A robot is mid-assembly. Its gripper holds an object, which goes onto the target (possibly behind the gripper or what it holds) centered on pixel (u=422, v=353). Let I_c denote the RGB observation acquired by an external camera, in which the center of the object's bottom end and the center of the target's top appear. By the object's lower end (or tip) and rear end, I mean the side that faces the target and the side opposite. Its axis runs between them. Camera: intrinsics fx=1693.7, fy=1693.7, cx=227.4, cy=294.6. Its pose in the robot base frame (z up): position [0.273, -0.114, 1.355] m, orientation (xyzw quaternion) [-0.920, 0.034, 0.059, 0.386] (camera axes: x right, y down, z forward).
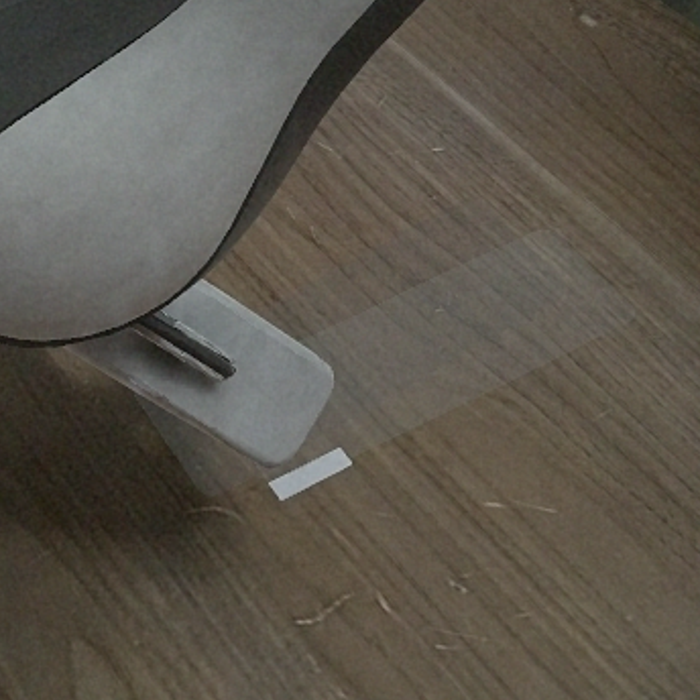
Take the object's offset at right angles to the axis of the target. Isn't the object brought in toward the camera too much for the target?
Yes
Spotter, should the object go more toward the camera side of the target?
No
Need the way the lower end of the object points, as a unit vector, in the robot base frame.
[0.02, 0.12, -0.99]
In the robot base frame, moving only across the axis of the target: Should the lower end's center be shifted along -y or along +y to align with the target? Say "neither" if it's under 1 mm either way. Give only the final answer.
+y
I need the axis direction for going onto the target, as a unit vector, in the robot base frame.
[0.00, 0.00, -1.00]
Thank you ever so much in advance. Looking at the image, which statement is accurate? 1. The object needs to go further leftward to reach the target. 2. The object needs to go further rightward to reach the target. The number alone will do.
2
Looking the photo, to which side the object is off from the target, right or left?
Left
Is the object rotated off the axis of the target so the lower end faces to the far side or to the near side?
far side
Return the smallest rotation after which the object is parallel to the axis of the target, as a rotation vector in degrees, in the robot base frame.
[-7, 1, 0]
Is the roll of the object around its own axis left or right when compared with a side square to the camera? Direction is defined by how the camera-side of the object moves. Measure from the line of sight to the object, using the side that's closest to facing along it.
right
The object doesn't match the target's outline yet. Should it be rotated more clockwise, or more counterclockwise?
It should be rotated more clockwise.
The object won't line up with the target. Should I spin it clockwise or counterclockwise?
Spin it 2° clockwise.
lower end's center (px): [348, 339]
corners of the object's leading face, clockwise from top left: [127, 385], [475, 193], [571, 293], [207, 503]
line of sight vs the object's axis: 37°
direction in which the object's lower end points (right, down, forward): [0.15, 0.61, 0.78]
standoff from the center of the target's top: 13.3 mm
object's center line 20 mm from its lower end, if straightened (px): [343, 300]
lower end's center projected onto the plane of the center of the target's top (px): [351, 364]
